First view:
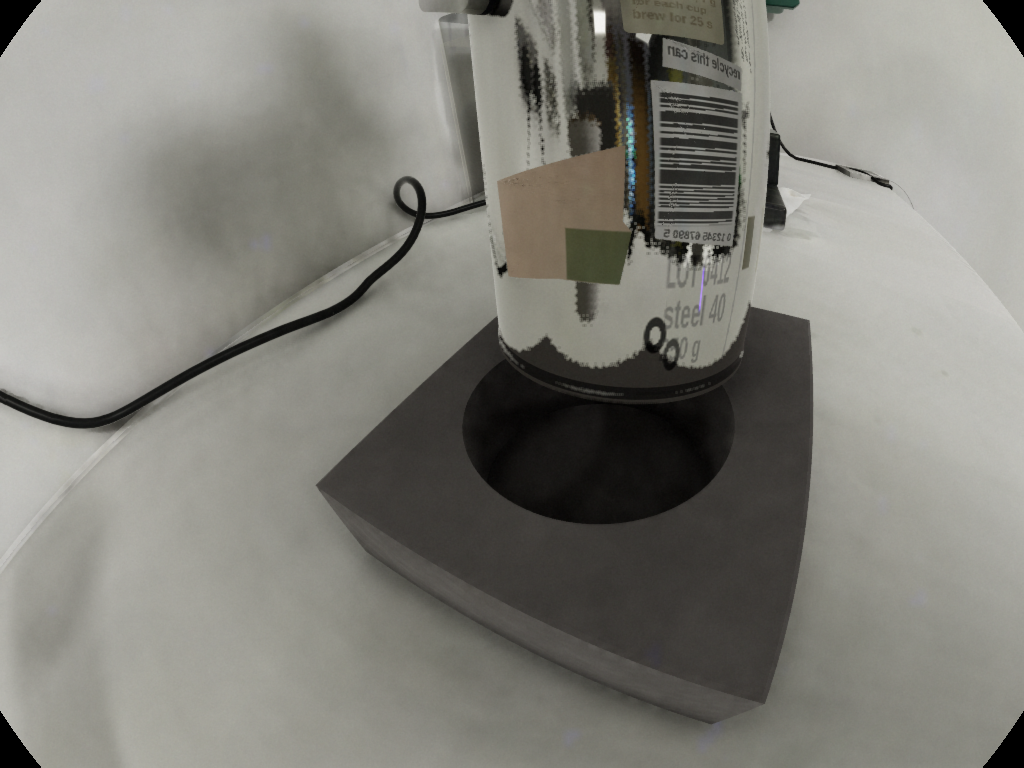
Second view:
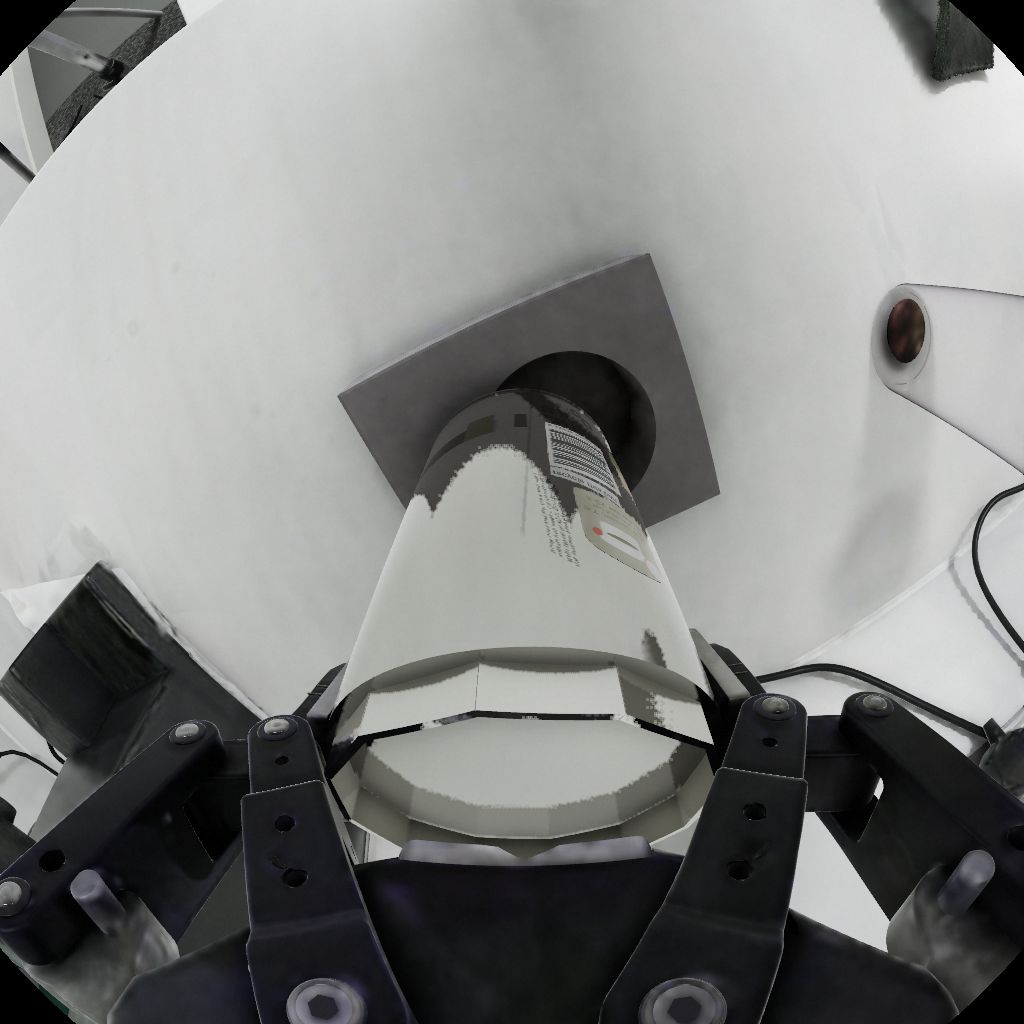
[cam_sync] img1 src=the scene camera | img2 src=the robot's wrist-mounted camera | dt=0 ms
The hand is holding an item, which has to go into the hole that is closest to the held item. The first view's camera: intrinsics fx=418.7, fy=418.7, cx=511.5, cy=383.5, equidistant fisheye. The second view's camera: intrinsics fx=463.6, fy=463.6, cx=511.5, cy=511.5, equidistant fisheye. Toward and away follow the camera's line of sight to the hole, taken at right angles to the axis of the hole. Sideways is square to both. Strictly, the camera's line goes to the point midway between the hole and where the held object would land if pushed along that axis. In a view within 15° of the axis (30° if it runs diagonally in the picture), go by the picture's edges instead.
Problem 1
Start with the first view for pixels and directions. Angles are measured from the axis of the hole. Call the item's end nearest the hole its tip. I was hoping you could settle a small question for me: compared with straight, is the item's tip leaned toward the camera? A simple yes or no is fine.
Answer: Yes
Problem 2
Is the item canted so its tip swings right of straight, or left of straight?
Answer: Left
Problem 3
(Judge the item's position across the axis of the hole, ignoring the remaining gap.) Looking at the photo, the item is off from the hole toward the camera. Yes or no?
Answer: No
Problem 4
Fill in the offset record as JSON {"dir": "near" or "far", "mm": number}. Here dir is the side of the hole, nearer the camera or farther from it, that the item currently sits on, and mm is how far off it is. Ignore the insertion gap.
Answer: {"dir": "far", "mm": 23.5}
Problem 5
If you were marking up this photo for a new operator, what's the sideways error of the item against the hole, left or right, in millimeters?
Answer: Right, 6.6 mm
